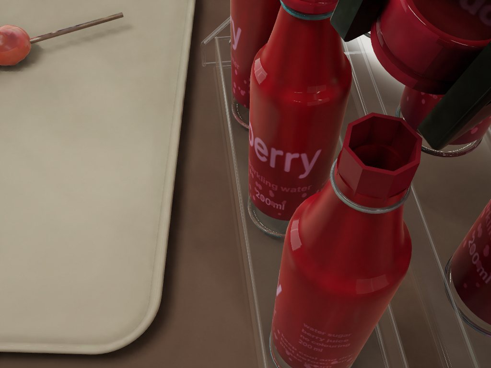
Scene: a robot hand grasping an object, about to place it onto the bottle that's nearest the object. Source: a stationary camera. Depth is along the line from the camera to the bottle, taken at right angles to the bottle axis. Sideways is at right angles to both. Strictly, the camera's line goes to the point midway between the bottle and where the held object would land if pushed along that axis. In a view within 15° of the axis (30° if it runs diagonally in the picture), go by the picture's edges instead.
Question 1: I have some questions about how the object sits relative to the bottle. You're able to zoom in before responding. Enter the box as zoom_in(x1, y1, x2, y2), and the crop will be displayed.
zoom_in(221, 0, 491, 270)
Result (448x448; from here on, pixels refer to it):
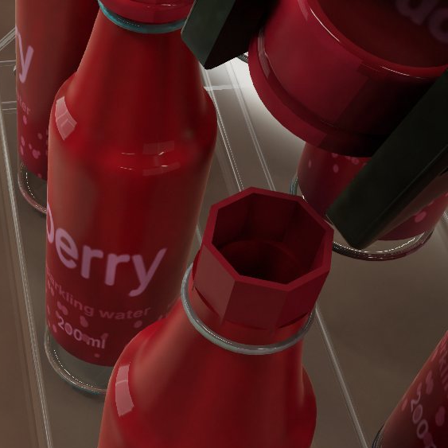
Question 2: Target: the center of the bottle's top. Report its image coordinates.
[269, 237]
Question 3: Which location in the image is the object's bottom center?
[342, 73]
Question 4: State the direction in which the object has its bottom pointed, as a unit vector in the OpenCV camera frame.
[-0.14, 0.39, 0.91]
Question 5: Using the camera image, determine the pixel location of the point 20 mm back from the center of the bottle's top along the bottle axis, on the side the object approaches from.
[295, 159]
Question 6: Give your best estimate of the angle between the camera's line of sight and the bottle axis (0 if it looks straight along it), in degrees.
41
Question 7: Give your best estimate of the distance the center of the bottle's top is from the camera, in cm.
17.2 cm
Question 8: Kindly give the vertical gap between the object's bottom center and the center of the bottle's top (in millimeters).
36.1
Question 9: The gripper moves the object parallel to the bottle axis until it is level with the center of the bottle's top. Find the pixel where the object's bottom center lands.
[286, 227]
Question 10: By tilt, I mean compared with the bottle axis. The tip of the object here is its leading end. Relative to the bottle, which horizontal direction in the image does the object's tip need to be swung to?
Right
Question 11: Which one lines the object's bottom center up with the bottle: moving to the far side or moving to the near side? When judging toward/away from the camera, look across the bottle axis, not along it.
Near side
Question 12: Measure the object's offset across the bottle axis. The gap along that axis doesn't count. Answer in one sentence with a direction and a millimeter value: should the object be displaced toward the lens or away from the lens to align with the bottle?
It should be displaced 3.4 mm toward the lens.
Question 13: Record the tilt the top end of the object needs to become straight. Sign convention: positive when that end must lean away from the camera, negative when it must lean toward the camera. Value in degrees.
7°
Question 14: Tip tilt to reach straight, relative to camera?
7° toward the camera.
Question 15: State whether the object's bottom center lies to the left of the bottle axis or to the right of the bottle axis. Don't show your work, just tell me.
Right
